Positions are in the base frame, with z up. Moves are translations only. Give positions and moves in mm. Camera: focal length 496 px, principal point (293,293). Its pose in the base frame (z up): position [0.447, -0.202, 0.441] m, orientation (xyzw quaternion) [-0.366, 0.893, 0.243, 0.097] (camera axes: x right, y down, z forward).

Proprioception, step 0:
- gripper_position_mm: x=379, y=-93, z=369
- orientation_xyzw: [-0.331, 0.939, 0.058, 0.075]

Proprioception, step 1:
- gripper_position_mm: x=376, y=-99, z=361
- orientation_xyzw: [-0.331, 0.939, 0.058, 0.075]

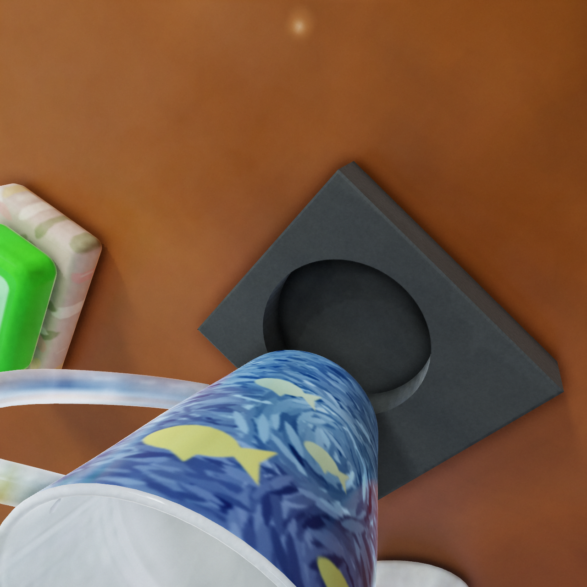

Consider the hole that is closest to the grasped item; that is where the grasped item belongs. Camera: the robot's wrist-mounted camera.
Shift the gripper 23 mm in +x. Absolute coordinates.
x=399, y=-99, z=361
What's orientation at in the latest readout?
[-0.331, 0.939, 0.058, 0.075]
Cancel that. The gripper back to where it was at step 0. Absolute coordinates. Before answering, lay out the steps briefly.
Now at x=376, y=-99, z=361
Move by x=3, y=6, z=8
x: 376 + 3 = 379
y: -99 + 6 = -93
z: 361 + 8 = 369
Answer: x=379, y=-93, z=369
